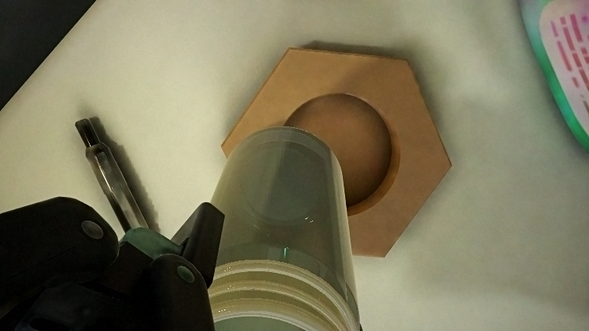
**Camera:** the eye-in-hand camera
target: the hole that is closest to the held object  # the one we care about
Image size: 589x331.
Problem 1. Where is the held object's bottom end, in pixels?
(283,180)
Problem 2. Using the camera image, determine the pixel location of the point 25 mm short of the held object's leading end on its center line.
(279,209)
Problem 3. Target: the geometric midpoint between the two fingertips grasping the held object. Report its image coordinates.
(263,284)
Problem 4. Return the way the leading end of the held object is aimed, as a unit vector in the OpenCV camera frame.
[0.03, -0.39, 0.92]
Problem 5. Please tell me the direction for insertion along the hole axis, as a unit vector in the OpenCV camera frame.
[-0.05, -0.14, 0.99]
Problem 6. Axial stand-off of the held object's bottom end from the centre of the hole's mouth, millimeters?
Unclear from nearly end-on: about 0 to 19 mm. A look from the side would help.
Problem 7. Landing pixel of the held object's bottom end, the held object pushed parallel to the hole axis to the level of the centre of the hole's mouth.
(282,176)
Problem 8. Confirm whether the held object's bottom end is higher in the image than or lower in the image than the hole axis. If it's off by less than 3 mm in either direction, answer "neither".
Lower
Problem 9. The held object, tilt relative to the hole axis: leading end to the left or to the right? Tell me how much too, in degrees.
5° right
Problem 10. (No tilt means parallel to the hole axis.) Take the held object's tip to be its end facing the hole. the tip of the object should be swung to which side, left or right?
left
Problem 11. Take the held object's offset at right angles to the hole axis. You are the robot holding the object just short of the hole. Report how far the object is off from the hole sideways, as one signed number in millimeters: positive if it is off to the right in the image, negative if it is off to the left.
-23 mm
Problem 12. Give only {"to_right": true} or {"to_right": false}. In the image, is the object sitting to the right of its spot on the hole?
{"to_right": false}
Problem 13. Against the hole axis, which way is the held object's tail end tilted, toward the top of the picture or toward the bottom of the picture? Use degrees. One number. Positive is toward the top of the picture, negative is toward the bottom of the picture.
-15
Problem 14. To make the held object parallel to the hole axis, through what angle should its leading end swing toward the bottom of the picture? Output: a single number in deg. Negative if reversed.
15
